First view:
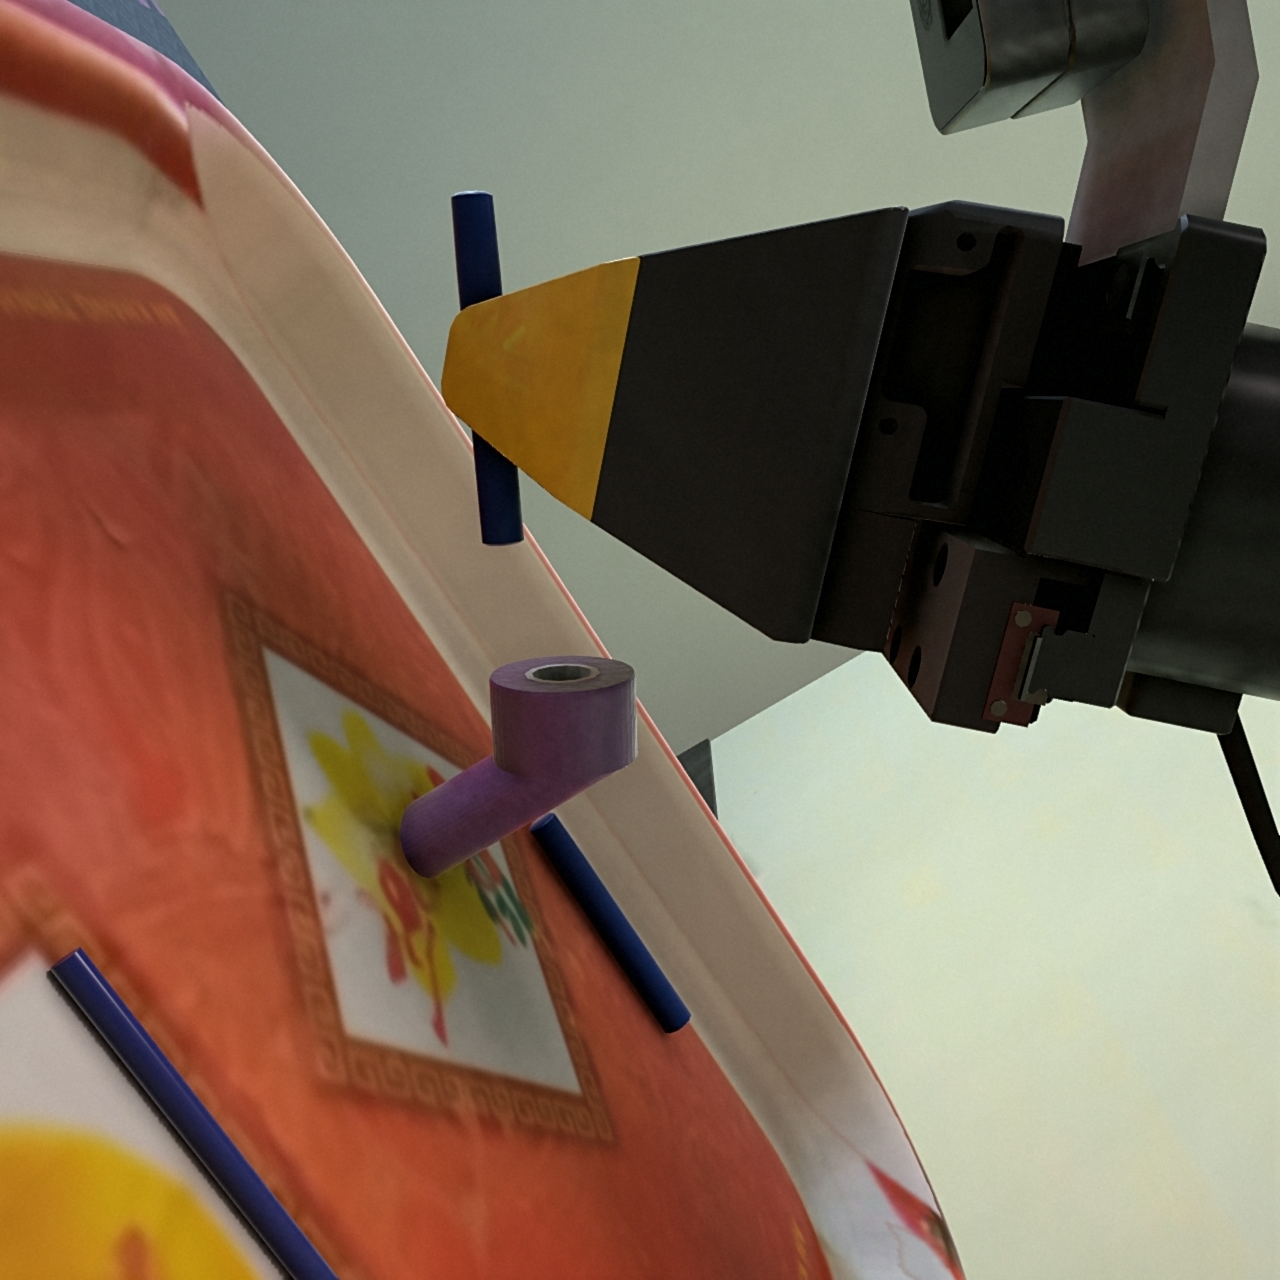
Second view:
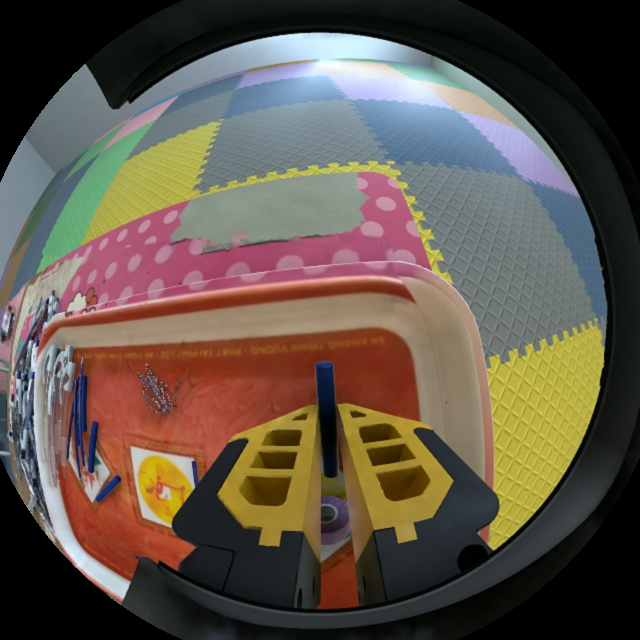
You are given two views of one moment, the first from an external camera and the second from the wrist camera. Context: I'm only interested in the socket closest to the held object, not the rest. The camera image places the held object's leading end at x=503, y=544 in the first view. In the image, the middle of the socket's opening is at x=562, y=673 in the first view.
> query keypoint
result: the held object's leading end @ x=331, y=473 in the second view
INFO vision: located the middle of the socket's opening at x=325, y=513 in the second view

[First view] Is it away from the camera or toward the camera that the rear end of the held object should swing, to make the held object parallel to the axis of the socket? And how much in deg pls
Toward, 2°

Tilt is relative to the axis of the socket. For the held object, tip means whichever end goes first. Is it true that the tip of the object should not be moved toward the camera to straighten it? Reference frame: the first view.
Yes

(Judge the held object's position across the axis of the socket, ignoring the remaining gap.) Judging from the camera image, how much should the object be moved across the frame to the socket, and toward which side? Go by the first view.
8.8 mm toward the right

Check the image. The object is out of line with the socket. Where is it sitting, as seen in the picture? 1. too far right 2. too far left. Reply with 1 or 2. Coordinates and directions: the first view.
2

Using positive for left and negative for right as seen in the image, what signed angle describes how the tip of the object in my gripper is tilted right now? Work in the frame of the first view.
-3°

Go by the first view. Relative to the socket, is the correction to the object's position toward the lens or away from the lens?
Toward the lens
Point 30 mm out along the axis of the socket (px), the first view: x=555, y=490
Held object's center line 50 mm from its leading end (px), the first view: x=474, y=227
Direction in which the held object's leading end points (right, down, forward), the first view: [0.07, 0.98, 0.20]
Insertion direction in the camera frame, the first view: [0.02, 0.97, 0.23]
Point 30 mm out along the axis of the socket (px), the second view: x=319, y=477
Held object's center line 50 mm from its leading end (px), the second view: x=325, y=376
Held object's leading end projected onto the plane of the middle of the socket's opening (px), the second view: x=333, y=498
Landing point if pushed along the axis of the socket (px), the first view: x=509, y=666
